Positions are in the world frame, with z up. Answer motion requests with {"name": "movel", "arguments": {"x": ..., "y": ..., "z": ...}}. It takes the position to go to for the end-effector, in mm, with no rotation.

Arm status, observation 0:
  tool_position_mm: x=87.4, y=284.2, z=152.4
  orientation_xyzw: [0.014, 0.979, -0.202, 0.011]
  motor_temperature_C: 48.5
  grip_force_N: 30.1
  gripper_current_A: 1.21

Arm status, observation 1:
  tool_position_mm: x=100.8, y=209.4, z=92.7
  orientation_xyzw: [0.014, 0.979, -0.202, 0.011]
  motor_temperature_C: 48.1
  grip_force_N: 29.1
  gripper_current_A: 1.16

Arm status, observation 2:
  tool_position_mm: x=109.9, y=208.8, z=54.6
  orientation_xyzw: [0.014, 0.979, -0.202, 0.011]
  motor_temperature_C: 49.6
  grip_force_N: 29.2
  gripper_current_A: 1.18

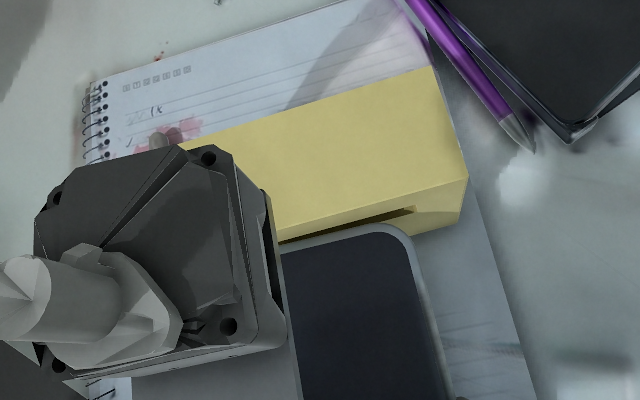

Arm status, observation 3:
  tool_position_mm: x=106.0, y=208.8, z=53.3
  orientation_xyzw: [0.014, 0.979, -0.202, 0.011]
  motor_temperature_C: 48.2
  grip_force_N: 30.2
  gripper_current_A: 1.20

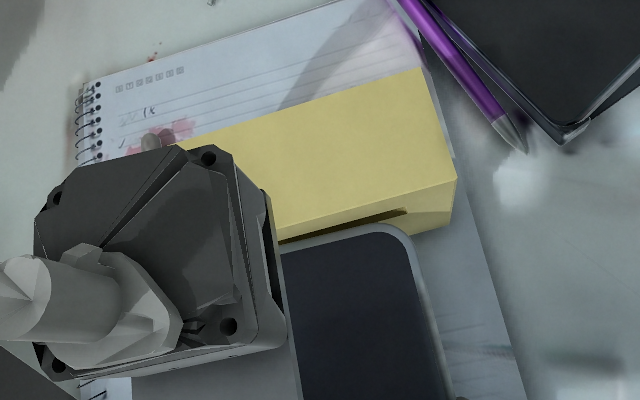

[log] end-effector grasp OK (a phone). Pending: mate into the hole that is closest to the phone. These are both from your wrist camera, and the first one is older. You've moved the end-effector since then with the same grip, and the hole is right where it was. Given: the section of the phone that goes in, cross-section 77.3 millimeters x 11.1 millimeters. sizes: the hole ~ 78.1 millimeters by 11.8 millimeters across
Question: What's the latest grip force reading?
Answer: 30.2 N

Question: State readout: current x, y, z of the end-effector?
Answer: x=106.0, y=208.8, z=53.3
